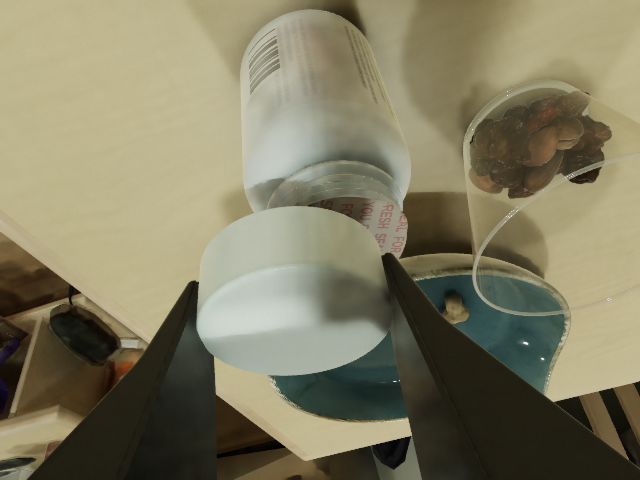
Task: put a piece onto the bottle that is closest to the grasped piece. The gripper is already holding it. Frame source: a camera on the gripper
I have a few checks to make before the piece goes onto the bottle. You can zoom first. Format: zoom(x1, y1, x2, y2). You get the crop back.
zoom(70, 30, 460, 420)
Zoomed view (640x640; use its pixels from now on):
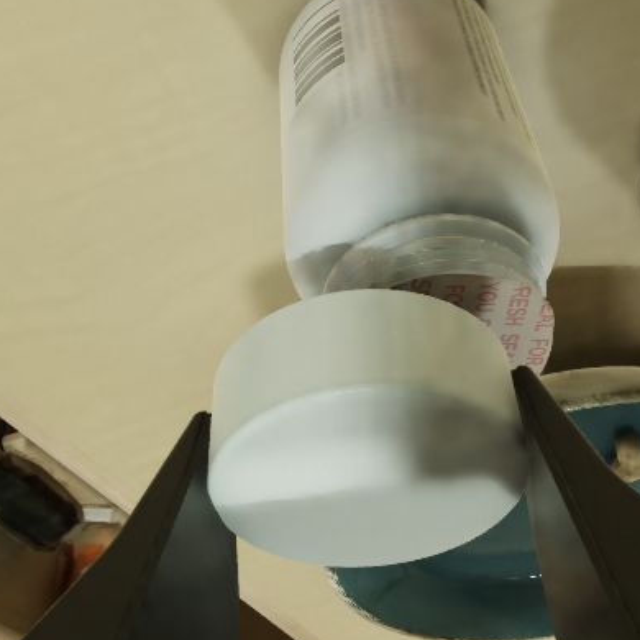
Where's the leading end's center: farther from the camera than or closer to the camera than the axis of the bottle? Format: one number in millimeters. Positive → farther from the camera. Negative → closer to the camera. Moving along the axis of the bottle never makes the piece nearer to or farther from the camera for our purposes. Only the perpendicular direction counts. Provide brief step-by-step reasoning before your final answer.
Leading end at (364, 394), bottle at (446, 357)
Gap along the axis ≈ 9.4 mm
Pushed straight on, it lands at (360, 347)
Its miss has a component of 22.9 px closer to the camera
Scale that way ≈ 4.01 px/mm
Offset = 22.9 / 4.01 = 5.7 mm
Answer: -5.7
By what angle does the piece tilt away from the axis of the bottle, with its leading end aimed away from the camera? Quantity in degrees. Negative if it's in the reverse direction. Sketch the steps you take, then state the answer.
Leading end at (364, 394)
10 mm back along its center line: (369, 449)
If it were straight, that would be at (370, 450)
The difference has a component of 1.2 px closer to the camera
At about 3.95 px/mm, that's 1.2 / 3.95 = 0.3 mm
Its tail end leans asin(0.3 / 10) = 2° that way, so its leading end points farther from the camera
Answer: 2
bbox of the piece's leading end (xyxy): [213, 287, 510, 477]
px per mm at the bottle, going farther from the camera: 3.9
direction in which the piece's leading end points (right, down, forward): [-0.10, -0.73, 0.67]
